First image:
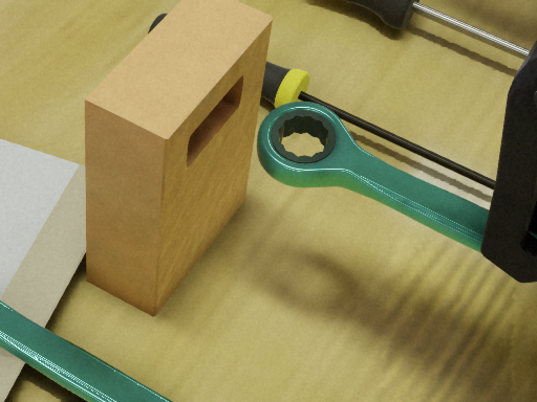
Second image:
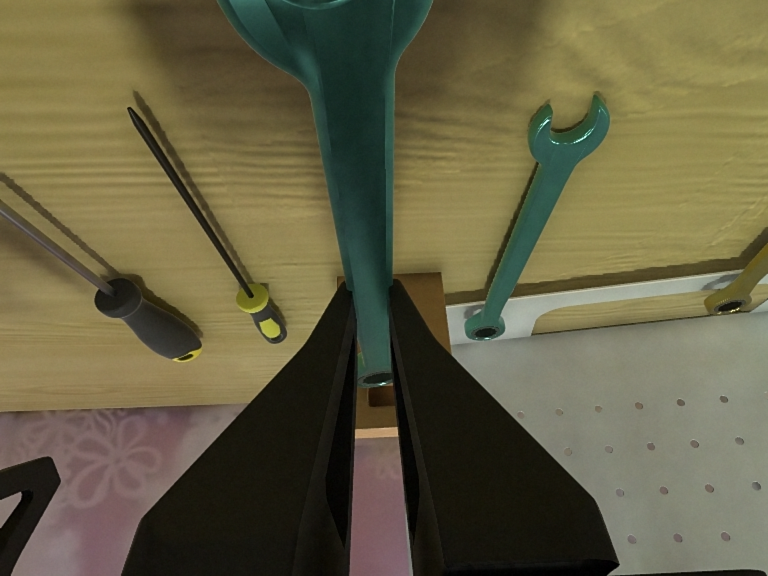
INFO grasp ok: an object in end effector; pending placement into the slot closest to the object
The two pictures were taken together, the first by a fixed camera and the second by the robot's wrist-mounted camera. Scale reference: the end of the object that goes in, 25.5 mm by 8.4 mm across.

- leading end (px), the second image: [378, 377]
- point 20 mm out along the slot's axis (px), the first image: [278, 151]
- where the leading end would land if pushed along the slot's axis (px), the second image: [378, 383]
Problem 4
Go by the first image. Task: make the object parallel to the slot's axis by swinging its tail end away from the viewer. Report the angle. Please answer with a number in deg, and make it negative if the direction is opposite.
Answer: -0.4
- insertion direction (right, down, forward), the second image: [0.01, 0.47, 0.88]
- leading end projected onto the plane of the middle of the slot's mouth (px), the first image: [231, 110]
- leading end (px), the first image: [262, 125]
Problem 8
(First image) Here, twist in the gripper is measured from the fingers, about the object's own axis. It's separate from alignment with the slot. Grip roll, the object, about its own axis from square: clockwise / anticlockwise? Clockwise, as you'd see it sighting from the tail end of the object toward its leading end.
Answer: anticlockwise
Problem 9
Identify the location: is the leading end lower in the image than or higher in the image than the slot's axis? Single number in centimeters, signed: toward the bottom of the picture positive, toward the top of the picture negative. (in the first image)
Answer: -0.46
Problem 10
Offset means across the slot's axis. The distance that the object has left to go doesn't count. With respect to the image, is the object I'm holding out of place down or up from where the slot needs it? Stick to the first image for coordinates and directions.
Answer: up
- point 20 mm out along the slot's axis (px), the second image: [400, 379]
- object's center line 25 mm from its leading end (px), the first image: [341, 163]
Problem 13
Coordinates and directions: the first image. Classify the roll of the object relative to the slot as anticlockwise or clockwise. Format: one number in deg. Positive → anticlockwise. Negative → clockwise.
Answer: 7.7
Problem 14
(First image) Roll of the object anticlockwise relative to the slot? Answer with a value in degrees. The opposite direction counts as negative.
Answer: 7.7
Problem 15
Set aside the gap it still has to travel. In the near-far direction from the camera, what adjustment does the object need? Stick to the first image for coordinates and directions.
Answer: Move it nearer the camera.
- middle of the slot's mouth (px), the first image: [215, 120]
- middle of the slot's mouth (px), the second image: [399, 391]
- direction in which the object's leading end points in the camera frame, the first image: [-0.87, -0.43, 0.22]
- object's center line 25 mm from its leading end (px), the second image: [376, 359]
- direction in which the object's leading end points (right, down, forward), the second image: [0.01, 0.48, 0.88]
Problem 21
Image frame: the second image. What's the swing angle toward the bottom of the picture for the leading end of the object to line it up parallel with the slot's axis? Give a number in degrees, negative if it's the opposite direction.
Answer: -0.3
